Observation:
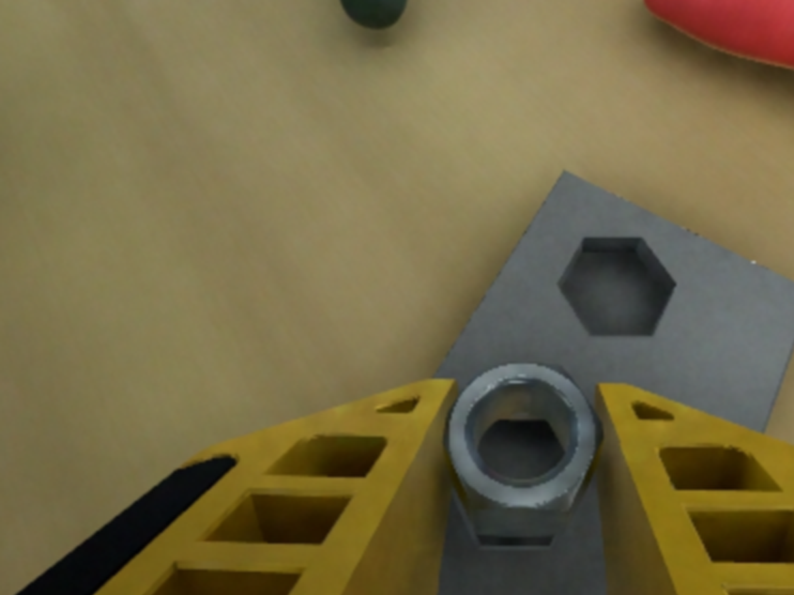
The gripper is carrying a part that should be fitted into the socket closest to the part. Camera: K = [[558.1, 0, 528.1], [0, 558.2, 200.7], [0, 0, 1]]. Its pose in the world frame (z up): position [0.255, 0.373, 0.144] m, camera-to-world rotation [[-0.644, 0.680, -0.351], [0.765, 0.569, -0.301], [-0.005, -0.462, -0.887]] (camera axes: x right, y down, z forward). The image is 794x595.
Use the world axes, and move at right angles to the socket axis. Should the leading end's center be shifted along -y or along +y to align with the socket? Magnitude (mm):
0 mm
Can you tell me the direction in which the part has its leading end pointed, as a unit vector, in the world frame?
[0.28, 0.20, -0.94]
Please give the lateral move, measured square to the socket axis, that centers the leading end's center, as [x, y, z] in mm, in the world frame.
[2.7, 0.1, 0.0]
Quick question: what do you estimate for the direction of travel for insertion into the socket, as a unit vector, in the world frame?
[0.00, 0.00, -1.00]
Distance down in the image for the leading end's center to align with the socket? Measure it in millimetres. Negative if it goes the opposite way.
2
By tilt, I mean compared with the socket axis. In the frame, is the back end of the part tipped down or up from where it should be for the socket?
up
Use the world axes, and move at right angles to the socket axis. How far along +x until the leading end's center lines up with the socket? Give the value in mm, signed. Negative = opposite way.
3
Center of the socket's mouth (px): (514, 478)
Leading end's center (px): (521, 460)
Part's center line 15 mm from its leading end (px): (522, 415)
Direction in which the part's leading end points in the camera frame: [-0.02, 0.74, 0.67]
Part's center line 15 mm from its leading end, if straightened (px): (519, 455)
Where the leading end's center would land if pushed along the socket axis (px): (523, 466)
